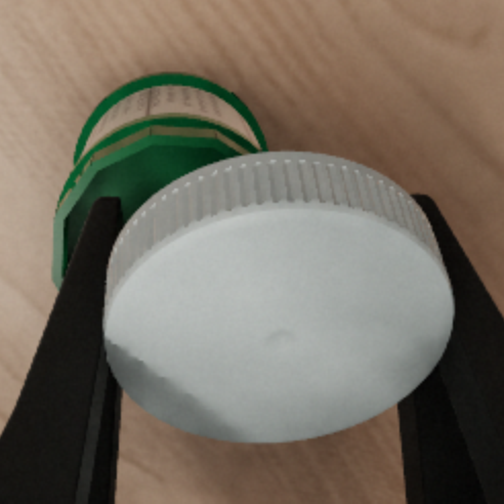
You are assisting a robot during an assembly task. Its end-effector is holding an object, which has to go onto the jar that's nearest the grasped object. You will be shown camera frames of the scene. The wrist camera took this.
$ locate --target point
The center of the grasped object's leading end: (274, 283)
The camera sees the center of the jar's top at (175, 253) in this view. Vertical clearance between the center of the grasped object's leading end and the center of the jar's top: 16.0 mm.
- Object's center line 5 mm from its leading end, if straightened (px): (280, 300)
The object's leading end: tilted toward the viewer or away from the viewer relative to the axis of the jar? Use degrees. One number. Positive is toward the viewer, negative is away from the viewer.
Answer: +23
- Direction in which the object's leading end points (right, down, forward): [-0.09, -0.58, 0.81]
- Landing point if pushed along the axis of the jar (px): (259, 239)
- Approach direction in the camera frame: [-0.13, -0.21, 0.97]
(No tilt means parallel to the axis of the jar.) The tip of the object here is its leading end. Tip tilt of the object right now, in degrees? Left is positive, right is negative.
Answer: -5°
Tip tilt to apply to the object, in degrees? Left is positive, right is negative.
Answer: +5°
